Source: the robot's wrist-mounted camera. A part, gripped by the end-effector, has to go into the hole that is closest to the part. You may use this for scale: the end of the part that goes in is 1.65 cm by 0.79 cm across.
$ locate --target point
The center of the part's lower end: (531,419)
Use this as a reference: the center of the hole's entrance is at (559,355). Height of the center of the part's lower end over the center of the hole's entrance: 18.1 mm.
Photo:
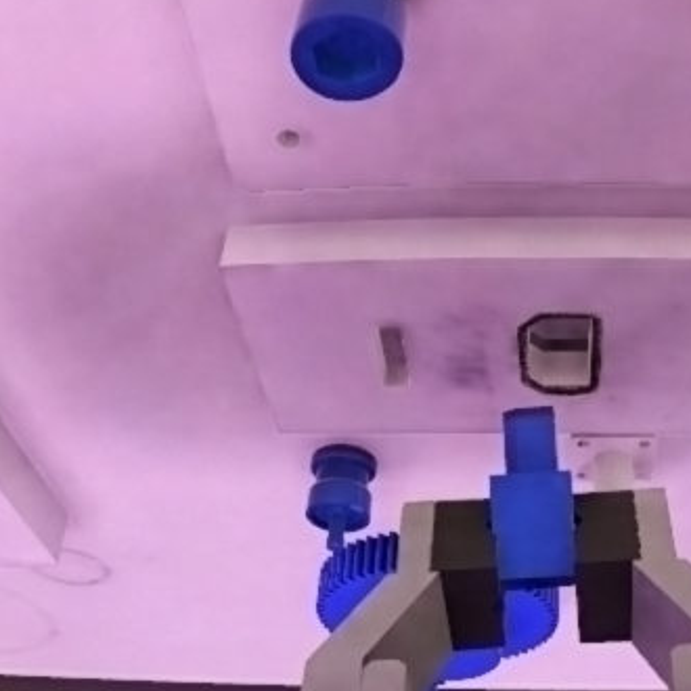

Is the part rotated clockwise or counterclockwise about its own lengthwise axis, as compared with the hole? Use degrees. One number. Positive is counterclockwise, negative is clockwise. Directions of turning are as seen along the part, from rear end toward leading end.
4
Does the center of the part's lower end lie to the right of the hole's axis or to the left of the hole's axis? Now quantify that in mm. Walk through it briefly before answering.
Leading end at (531,419), hole at (559,355)
Gap along the axis ≈ 18.1 mm
Pushed straight in, it lands at (532,330)
Its miss has a component of 27.8 px left
Scale that way ≈ 5.92 px/mm
Offset = 27.8 / 5.92 = 4.7 mm
Final answer: 4.7 mm left
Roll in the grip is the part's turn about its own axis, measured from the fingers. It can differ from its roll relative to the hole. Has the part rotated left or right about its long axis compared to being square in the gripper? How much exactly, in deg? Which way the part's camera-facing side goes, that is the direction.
2 deg left
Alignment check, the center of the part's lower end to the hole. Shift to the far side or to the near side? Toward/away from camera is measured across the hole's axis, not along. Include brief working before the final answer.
Leading end at (531,419), hole at (559,355)
Gap along the axis ≈ 18.1 mm
Pushed straight in, it lands at (532,330)
Its miss has a component of 25.2 px to the near side
Scale that way ≈ 3.63 px/mm
Offset = 25.2 / 3.63 = 6.9 mm
Final answer: far side
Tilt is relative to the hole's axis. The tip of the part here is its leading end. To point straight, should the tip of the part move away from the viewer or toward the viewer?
away
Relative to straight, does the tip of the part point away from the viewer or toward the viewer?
toward
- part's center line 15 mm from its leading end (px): (536,513)
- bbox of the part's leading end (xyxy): [503, 405, 557, 432]
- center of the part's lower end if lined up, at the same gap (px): (560,443)
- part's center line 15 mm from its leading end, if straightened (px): (530,501)
